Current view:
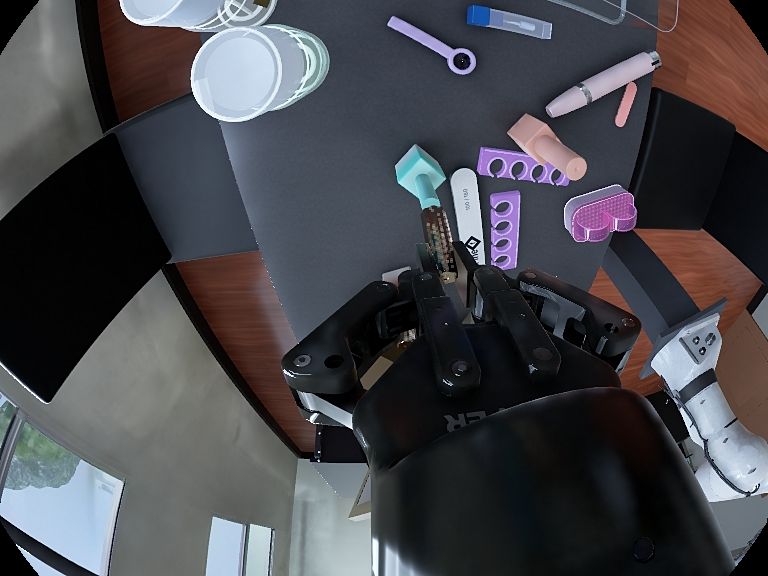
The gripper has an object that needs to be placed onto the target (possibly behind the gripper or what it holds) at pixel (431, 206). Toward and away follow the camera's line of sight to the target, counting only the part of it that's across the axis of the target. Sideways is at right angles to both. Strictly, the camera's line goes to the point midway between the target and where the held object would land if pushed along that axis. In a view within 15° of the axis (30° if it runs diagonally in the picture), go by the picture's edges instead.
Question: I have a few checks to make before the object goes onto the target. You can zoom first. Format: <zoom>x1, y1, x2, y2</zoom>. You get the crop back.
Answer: <zoom>370, 170, 480, 280</zoom>
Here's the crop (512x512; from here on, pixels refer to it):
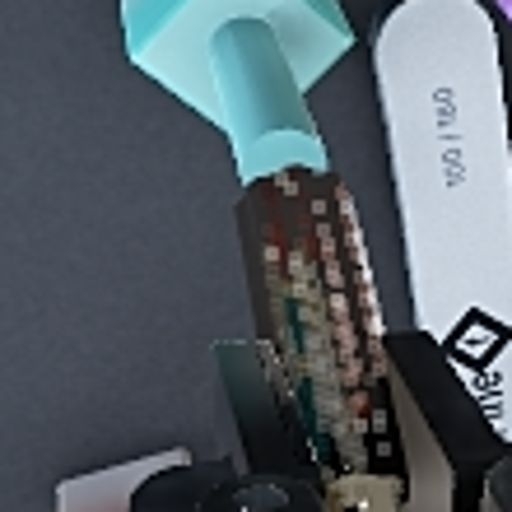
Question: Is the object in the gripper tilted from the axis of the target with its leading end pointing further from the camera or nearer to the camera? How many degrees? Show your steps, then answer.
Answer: If it were straight, the object would be seen about 31° from end-on
It's seen about 49° from end-on
Its back end leans 49 - 31 = 18° further from the camera, so its leading end points nearer to the camera
=> 18 deg nearer
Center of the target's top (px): (284, 168)
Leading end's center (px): (293, 204)
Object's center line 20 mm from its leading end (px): (319, 327)
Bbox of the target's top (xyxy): [240, 129, 327, 206]
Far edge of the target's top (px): (296, 204)
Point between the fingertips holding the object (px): (323, 411)
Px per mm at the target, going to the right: 7.4
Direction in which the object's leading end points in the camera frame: [-0.07, -0.88, 0.47]
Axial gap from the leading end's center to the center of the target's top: 10.1 mm
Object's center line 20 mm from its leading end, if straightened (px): (319, 287)
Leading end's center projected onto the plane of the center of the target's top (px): (281, 168)
